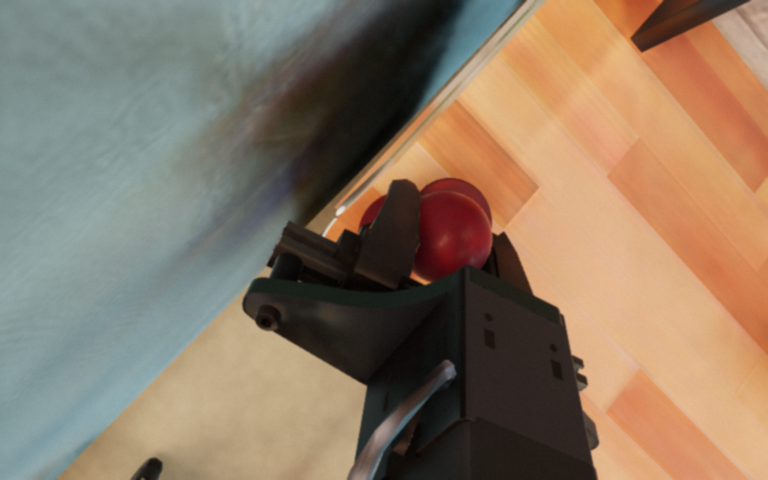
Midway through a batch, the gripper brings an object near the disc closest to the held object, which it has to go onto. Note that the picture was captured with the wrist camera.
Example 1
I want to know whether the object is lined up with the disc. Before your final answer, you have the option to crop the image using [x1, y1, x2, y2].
[220, 20, 560, 360]
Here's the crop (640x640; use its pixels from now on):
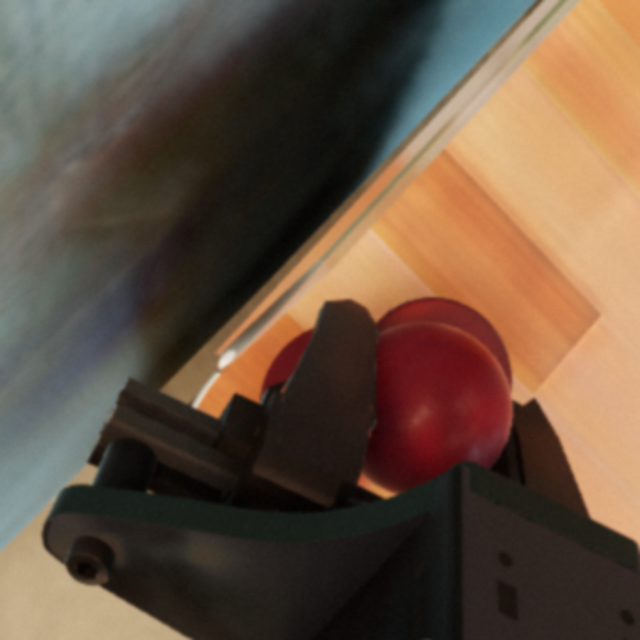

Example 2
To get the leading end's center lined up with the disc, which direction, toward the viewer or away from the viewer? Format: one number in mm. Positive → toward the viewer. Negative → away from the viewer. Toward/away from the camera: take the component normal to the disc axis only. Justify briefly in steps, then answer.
Leading end at [341, 407], disc at [436, 381]
Gap along the axis ≈ 0.9 mm
Pushed straight on, it lands at [340, 407]
Its miss has a component of 95.6 px toward the viewer
Scale that way ≈ 4.07 px/mm
Offset = 95.6 / 4.07 = 23.5 mm
Answer: -23.5

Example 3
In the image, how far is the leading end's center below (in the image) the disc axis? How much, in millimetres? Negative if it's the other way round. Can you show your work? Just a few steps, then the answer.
Leading end at [341, 407], disc at [436, 381]
Gap along the axis ≈ 0.9 mm
Pushed straight on, it lands at [340, 407]
Its miss has a component of 26.3 px toward the bottom of the picture
Scale that way ≈ 4.27 px/mm
Offset = 26.3 / 4.27 = 6.2 mm
Answer: 6.2

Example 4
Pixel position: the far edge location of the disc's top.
[514, 381]

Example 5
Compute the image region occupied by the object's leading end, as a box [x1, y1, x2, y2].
[258, 323, 421, 492]

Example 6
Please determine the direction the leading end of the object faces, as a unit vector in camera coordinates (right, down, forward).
[-0.23, -0.02, 0.97]

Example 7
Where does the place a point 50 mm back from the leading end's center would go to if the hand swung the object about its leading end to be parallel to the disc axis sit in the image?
[415, 411]
